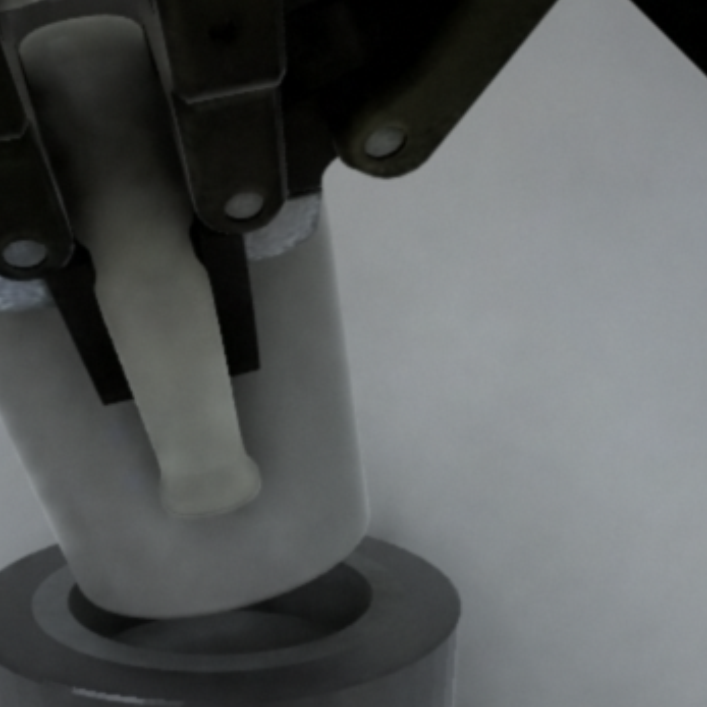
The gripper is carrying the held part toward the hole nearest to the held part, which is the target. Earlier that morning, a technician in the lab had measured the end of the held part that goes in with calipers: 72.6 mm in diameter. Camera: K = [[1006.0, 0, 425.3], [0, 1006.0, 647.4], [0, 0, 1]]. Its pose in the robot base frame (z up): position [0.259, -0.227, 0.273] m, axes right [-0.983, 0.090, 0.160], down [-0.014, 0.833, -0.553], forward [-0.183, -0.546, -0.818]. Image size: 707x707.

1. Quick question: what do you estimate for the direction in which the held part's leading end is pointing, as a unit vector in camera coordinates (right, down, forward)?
[0.16, 0.84, 0.53]
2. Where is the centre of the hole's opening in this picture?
(224, 590)
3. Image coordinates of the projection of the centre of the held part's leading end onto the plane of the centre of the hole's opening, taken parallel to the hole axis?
(228, 595)
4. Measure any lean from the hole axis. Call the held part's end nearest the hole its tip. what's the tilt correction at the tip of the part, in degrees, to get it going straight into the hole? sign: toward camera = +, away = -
+5°
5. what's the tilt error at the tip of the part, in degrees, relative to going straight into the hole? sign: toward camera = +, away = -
-5°
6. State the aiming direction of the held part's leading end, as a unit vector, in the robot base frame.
[-0.26, 0.42, -0.87]
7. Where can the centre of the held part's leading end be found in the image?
(226, 543)
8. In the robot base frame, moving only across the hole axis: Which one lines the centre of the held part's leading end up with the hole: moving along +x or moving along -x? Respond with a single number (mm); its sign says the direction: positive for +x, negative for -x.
1.0
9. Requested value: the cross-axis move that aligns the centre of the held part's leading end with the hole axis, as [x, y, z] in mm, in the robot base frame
[1.0, -2.5, -1.6]
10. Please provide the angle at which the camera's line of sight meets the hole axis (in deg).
68 deg
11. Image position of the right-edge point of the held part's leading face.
(369, 511)
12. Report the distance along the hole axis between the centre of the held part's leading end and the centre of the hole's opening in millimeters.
13.3 mm
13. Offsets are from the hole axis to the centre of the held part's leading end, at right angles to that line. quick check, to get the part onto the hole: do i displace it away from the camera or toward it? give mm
away from the camera, 3.0 mm
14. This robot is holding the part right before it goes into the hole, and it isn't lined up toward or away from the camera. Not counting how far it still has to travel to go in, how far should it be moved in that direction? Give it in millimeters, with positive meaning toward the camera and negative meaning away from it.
-3.0 mm
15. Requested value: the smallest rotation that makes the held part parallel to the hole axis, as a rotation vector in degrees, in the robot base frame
[5, -11, -7]
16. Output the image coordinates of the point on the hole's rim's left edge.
(68, 594)
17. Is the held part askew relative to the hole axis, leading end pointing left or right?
right
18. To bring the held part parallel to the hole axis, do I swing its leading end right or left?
left
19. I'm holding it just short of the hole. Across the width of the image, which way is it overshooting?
To the right.
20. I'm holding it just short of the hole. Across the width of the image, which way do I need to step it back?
To the left.
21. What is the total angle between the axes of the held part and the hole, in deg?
14 deg
